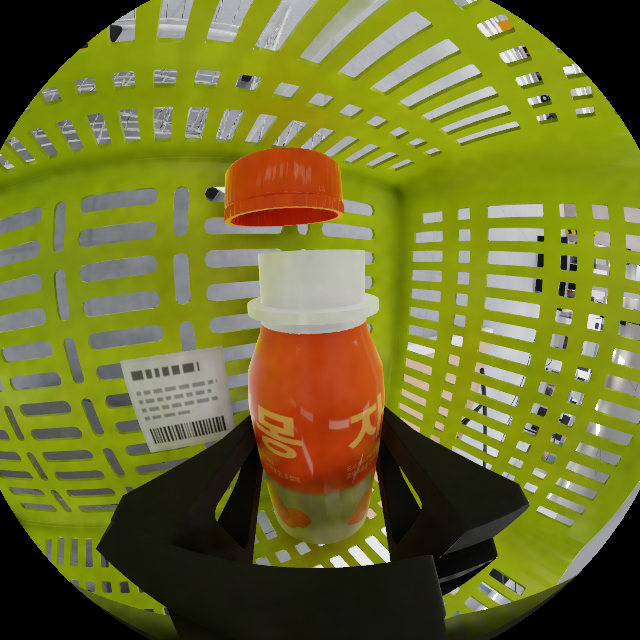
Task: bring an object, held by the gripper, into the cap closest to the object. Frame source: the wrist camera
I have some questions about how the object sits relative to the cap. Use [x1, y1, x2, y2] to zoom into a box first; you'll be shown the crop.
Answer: [90, 100, 460, 470]
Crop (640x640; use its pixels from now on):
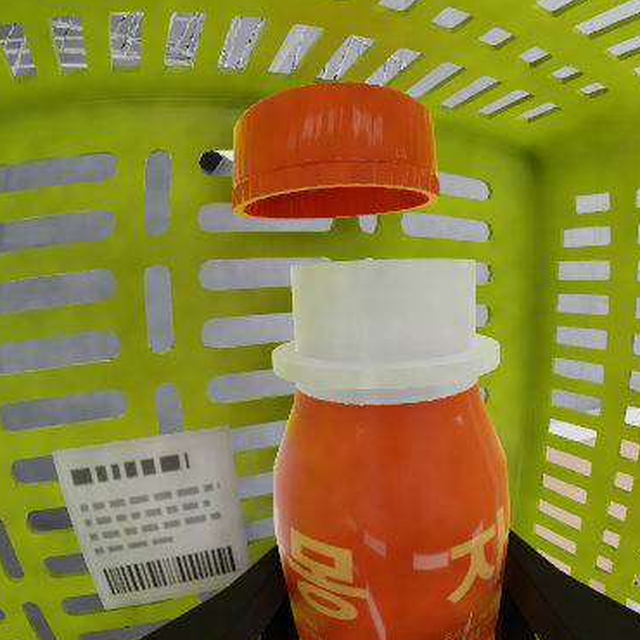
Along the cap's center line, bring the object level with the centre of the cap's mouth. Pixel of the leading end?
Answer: (380, 200)
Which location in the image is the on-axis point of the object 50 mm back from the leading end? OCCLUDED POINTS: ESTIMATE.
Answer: (391, 502)
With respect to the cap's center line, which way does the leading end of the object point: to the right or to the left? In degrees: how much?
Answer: Right, 1°
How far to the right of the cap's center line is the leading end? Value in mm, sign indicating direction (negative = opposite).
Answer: 8.3
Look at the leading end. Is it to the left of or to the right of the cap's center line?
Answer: Right
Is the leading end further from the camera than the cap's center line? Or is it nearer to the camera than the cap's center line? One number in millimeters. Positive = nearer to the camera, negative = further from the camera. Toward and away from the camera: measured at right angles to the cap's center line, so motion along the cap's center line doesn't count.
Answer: 2.9
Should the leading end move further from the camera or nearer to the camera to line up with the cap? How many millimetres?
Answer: Further, 2.9 mm
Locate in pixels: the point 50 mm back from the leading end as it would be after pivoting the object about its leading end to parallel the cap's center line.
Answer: (395, 502)
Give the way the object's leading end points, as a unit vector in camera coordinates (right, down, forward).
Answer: [-0.03, -0.97, -0.25]
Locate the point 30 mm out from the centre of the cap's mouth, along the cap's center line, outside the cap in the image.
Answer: (345, 357)
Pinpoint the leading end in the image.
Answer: (382, 261)
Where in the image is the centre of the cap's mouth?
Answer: (336, 205)
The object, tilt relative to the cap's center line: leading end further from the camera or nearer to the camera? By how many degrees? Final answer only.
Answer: 0°
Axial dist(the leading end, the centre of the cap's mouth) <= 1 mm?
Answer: No
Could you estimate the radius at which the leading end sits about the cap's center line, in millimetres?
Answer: 8.7 mm
